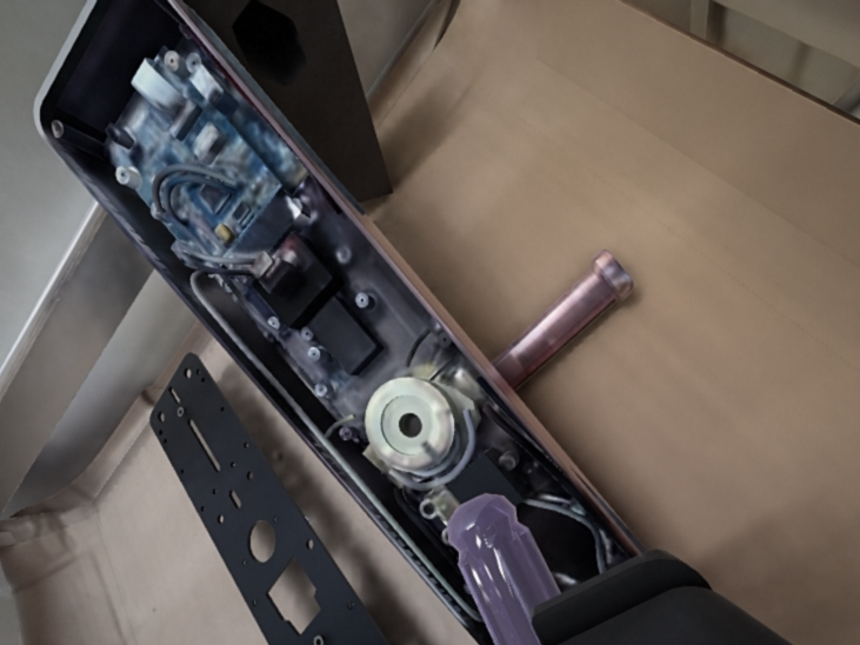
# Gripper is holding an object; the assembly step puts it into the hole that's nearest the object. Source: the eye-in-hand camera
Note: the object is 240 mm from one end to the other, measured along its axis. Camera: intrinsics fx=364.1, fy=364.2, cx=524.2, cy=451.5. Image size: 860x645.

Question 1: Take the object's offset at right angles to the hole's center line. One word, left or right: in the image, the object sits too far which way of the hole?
left
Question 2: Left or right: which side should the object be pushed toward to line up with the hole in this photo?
right
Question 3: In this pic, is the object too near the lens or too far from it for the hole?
Too near
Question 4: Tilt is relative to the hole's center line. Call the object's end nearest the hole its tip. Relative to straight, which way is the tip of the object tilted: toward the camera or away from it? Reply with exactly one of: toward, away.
toward
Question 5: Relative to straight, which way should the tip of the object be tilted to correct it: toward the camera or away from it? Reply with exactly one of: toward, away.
away
